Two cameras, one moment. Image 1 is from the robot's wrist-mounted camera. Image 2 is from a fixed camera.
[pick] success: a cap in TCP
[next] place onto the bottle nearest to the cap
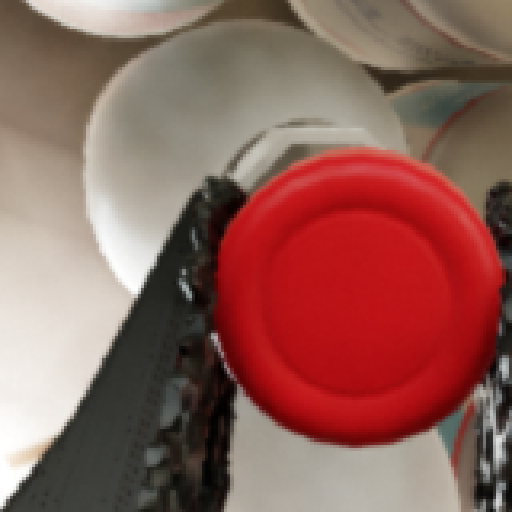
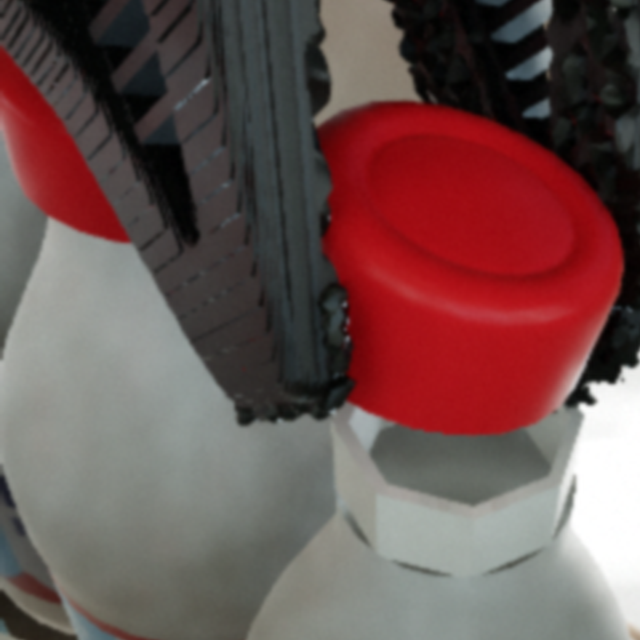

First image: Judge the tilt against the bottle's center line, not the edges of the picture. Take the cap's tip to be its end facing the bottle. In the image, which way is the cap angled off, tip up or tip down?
Tip down

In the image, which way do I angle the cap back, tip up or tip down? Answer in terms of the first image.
Tip up

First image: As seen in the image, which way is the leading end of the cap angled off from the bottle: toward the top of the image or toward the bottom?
bottom

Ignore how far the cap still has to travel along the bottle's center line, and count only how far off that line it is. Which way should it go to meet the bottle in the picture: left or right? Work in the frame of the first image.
Left

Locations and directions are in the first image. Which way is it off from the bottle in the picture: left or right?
Right

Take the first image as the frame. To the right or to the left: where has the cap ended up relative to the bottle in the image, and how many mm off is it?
To the right, 1.3 mm

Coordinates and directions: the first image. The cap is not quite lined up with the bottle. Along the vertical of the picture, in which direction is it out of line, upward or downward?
Downward

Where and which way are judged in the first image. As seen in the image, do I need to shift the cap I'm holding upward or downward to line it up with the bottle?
upward

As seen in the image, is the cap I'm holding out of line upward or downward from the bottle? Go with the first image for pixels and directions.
downward

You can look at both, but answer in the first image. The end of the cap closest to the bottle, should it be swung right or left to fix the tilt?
It should be swung left.

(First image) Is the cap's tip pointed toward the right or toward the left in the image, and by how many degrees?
Toward the right, 14°

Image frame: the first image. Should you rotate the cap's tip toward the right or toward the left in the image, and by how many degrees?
Toward the left, 14°
